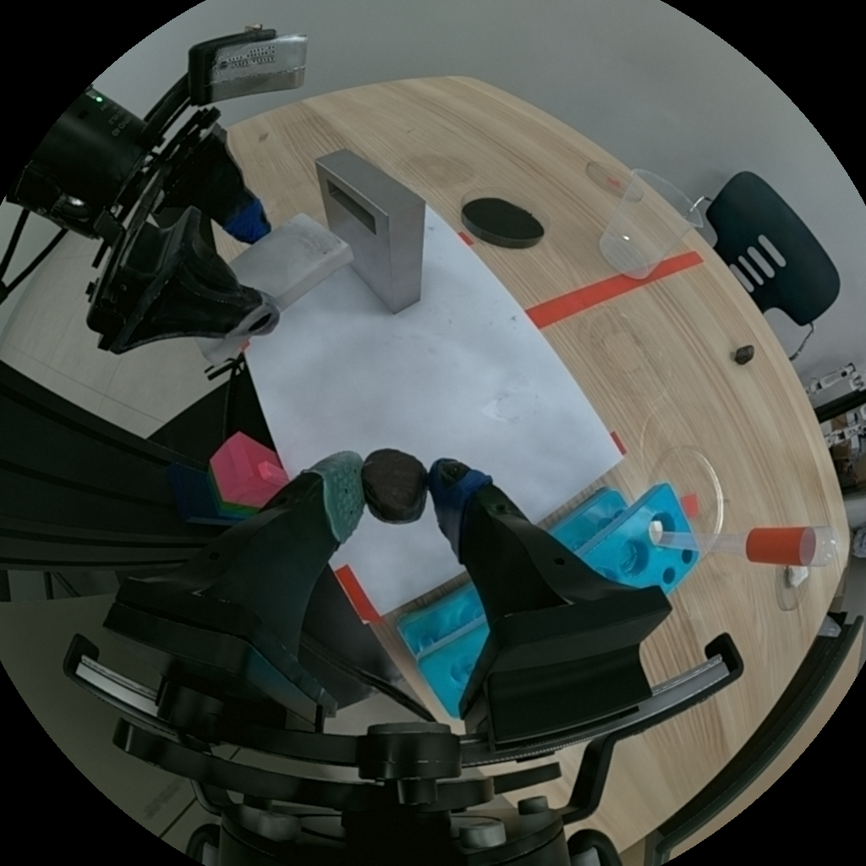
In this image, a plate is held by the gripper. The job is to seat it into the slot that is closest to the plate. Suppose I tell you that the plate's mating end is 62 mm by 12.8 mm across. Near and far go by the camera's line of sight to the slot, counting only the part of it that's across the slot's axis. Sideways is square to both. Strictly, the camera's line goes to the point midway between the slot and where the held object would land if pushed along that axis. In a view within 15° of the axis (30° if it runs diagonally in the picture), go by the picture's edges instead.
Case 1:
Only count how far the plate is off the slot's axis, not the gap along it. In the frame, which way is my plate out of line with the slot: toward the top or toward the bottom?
bottom
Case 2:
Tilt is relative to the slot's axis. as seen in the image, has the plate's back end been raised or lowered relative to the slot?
it's been lowered.
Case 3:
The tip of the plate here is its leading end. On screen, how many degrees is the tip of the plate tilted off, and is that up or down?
6°, up
